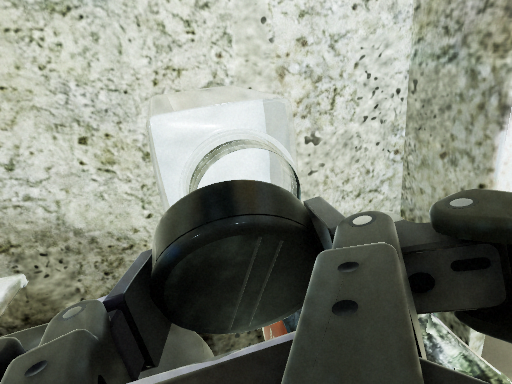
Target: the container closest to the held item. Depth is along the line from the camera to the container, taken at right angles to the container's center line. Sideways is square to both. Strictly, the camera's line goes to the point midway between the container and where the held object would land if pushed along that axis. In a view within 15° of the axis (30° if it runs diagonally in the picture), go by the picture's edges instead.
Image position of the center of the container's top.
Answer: (250, 202)
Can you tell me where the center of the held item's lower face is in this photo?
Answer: (234, 241)
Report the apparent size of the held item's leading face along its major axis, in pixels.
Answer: 159
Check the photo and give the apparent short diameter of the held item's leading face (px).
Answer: 108
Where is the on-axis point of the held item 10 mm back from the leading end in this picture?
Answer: (238, 263)
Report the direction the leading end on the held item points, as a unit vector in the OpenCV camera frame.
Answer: [-0.18, -0.62, 0.76]
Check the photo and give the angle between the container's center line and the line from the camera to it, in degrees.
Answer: 26
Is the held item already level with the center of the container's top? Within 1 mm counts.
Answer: No
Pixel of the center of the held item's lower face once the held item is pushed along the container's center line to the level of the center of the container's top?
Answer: (222, 215)
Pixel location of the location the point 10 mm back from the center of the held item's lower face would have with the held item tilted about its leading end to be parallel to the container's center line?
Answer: (241, 256)
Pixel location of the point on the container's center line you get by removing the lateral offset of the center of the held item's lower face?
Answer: (266, 225)
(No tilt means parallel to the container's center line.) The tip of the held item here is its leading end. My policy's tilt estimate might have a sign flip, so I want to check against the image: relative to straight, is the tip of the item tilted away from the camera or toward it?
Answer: The tip is tilted toward the camera.
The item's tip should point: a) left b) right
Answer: a
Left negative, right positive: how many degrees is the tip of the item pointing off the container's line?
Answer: 12°
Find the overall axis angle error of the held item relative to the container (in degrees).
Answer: 19
